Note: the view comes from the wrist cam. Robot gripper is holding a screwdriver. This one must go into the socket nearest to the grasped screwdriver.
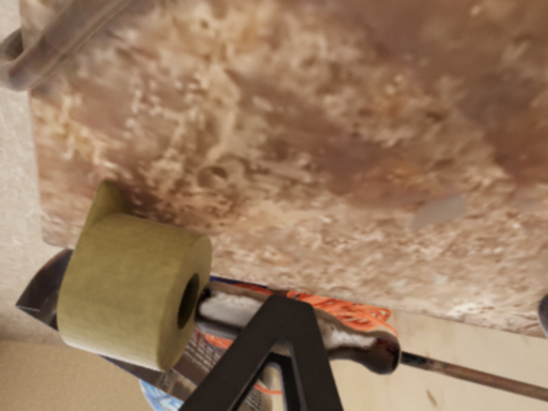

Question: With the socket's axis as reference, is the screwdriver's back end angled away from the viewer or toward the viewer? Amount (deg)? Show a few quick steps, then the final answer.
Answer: If it were straight, the screwdriver would be seen about 77° from end-on
It's seen about 78° from end-on
Its back end leans 78 - 77 = 1° away from the viewer, so its leading end points toward the viewer
Answer: 1 deg away
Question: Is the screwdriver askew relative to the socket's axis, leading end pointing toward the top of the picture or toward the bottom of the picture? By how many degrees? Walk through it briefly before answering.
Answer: Leading end at (197, 303)
50 mm back along its center line: (340, 340)
If it were straight, that would be at (340, 340)
The difference has a component of 0.0 px toward the bottom of the picture
At about 3.13 px/mm, that's 0.0 / 3.13 = 0.0 mm
Its back end leans asin(0.0 / 50) = 0° that way
Answer: 0 deg
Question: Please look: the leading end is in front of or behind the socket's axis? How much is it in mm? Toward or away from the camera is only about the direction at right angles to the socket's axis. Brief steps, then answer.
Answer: Leading end at (197, 303), socket at (189, 300)
Gap along the axis ≈ 2.8 mm
Pushed straight in, it lands at (190, 301)
Its miss has a component of 1.1 px away from the viewer
Scale that way ≈ 0.72 px/mm
Offset = 1.1 / 0.72 = 1.5 mm
Answer: 1.5 mm behind
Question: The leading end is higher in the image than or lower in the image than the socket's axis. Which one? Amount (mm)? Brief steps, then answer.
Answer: Leading end at (197, 303), socket at (189, 300)
Gap along the axis ≈ 2.8 mm
Pushed straight in, it lands at (190, 301)
Its miss has a component of 0.3 px toward the bottom of the picture
Scale that way ≈ 3.03 px/mm
Offset = 0.3 / 3.03 = 0.1 mm
Answer: 0.1 mm lower
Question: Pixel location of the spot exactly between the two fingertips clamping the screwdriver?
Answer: (286, 311)
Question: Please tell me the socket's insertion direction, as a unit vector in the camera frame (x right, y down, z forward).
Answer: [-0.97, -0.22, 0.10]
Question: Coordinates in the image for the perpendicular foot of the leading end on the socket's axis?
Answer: (196, 302)
